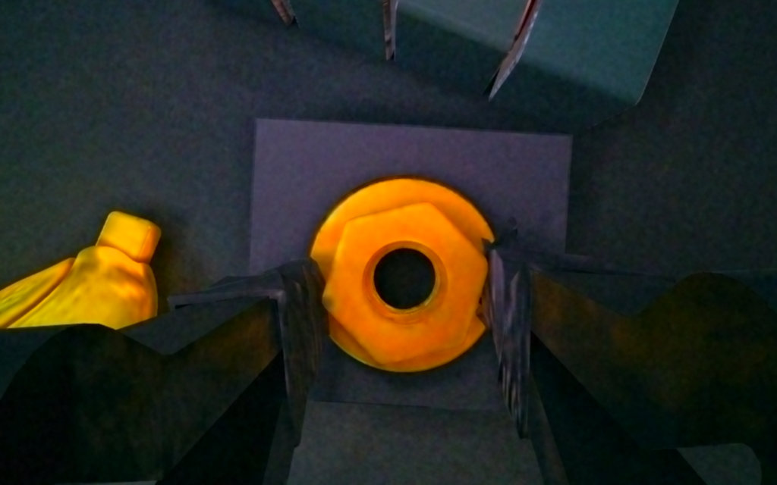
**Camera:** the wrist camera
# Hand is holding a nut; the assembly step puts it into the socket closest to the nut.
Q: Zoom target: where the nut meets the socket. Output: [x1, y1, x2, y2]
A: [220, 80, 570, 430]
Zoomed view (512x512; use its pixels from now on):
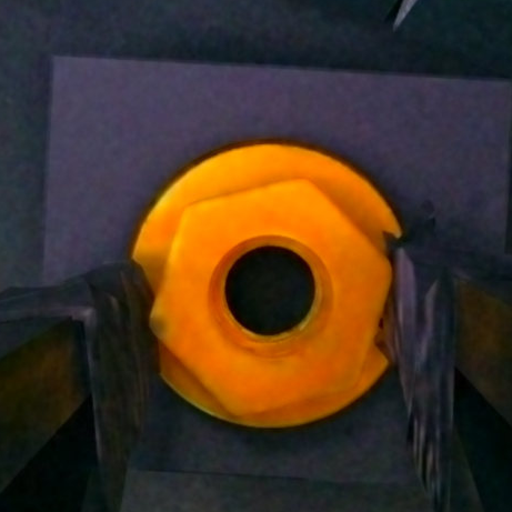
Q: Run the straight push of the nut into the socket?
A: Yes. It's lined up and straight, so slide it straight in.
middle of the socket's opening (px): (268,280)
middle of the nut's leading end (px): (270,286)
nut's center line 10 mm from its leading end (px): (270,295)
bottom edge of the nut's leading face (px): (269,425)
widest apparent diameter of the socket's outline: 283 px
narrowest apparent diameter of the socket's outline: 280 px
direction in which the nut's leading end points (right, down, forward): [0.02, -0.05, 1.00]
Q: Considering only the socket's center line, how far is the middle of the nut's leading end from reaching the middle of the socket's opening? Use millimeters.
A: Hard to tell from nearly end-on: roughly 0 to 10 mm. A side view would help.
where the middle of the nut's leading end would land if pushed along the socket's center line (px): (269,282)
